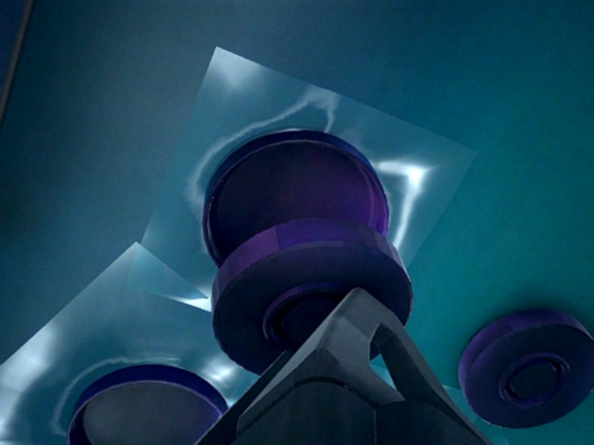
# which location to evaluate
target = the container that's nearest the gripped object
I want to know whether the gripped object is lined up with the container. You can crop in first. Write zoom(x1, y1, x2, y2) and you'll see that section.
zoom(120, 20, 490, 390)
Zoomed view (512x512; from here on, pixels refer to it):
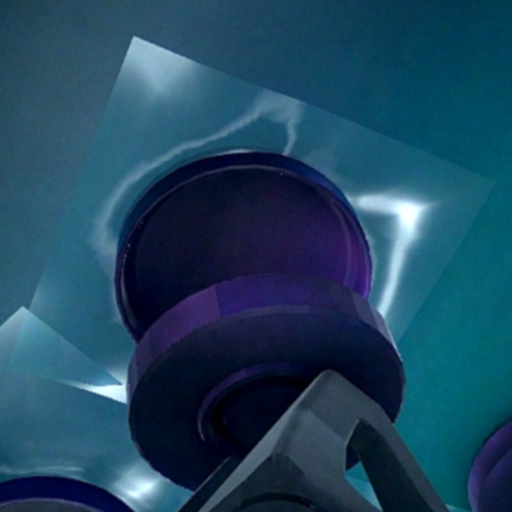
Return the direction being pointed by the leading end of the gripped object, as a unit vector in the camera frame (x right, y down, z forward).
[-0.15, -0.64, 0.76]
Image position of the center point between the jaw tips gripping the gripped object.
(302, 434)
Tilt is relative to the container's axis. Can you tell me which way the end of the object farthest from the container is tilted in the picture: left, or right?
Right
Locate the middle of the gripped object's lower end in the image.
(260, 370)
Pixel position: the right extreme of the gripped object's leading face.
(389, 344)
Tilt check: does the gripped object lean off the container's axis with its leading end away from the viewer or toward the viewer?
Toward
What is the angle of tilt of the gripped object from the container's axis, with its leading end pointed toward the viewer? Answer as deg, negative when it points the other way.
11
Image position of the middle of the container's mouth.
(245, 285)
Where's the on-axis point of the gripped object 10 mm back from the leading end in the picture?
(268, 406)
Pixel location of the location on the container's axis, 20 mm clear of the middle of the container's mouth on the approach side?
(253, 330)
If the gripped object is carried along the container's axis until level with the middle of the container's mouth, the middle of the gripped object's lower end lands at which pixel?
(245, 284)
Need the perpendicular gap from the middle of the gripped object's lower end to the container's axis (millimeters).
0.1
